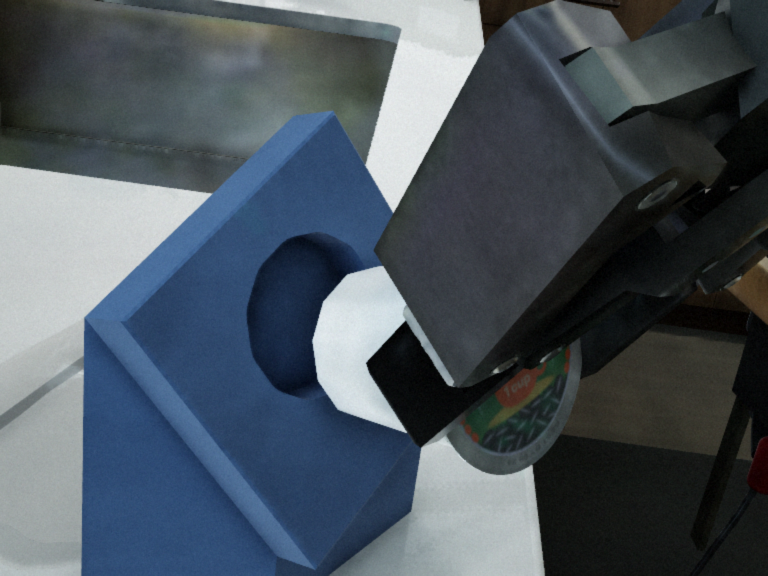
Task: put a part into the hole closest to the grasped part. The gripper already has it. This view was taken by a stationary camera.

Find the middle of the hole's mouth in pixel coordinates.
(314, 315)

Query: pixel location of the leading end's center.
(368, 342)

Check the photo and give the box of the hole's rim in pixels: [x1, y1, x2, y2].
[246, 232, 376, 400]

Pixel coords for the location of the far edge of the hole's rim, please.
(376, 322)

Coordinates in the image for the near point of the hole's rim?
(246, 308)

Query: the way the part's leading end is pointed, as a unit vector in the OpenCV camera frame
[-0.69, -0.03, 0.72]

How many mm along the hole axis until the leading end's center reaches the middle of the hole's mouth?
2.6 mm

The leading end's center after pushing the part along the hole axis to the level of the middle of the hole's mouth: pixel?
(361, 342)

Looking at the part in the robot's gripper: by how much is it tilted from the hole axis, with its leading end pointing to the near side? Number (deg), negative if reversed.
0

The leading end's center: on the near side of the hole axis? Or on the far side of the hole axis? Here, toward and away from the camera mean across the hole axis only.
Far side

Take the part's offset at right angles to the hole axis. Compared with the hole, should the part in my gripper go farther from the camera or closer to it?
It should go closer to the camera.

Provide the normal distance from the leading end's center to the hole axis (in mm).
16.5 mm
